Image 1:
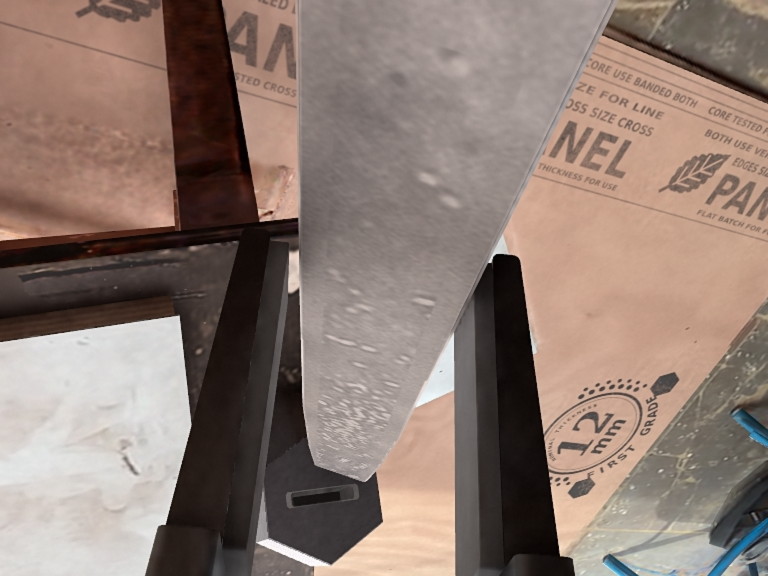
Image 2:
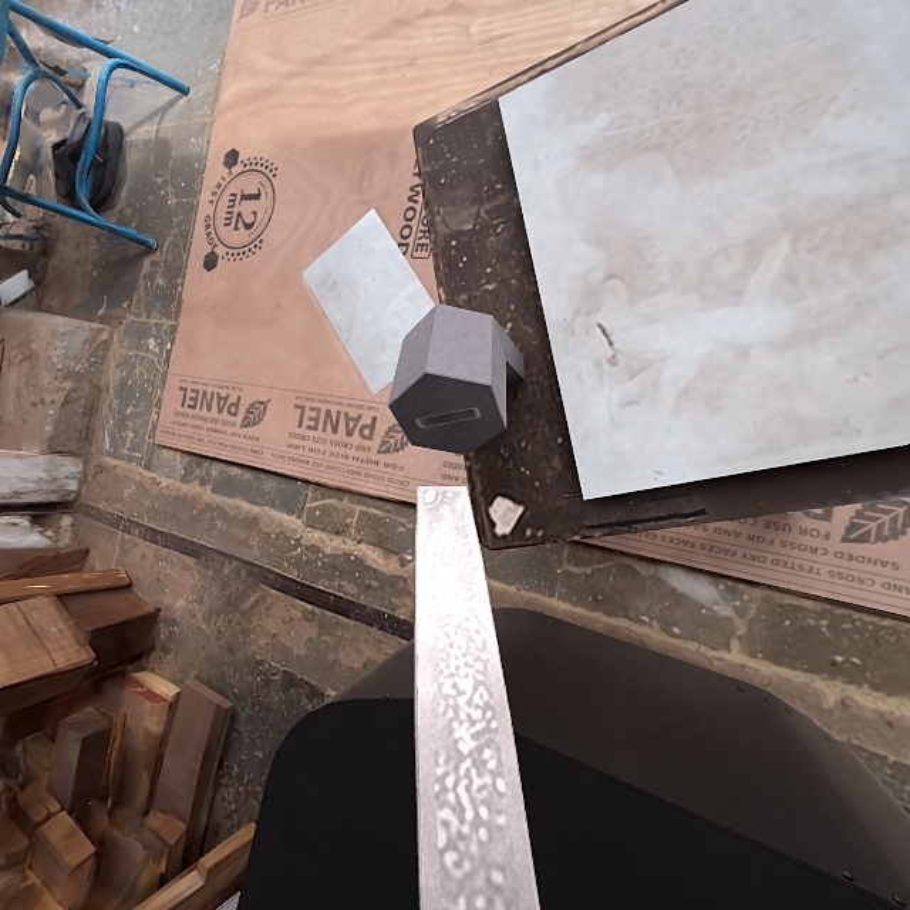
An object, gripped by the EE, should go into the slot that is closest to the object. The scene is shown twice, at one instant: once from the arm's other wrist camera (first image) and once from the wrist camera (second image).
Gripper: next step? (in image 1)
Tilt the object's back end 9 degrees right and 4 degrees down in the image, pivoting on its leading end. Roll it 27 degrees counterclockwise, as seen from its back end. Shift the object 0.8 mm left and 6.4 mm down in the image. Then slide it straight in.
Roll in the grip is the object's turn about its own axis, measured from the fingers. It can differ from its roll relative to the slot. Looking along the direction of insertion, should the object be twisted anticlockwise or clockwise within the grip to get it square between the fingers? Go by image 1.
anticlockwise
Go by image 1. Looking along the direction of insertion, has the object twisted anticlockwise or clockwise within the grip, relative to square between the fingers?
clockwise
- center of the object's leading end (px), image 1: (341, 469)
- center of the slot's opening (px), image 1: (322, 495)
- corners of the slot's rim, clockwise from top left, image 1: (290, 493), (352, 484), (354, 498), (292, 507)
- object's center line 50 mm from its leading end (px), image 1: (347, 439)
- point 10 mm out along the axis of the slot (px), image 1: (327, 493)
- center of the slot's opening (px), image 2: (447, 418)
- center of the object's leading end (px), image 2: (442, 488)
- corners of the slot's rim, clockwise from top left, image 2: (418, 418), (473, 408), (477, 417), (423, 427)
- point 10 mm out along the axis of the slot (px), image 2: (445, 435)
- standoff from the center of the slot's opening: 31.8 mm
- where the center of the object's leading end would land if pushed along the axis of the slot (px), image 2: (448, 428)
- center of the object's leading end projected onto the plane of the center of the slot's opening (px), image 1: (325, 478)
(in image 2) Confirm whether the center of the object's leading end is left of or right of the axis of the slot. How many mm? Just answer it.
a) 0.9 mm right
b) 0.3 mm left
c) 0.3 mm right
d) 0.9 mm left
a
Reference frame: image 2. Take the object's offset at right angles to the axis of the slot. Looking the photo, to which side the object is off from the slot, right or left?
Right
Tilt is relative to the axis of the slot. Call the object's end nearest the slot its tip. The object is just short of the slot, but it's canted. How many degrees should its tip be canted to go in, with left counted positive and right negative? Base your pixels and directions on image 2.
-10°
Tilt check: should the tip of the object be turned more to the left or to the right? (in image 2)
right
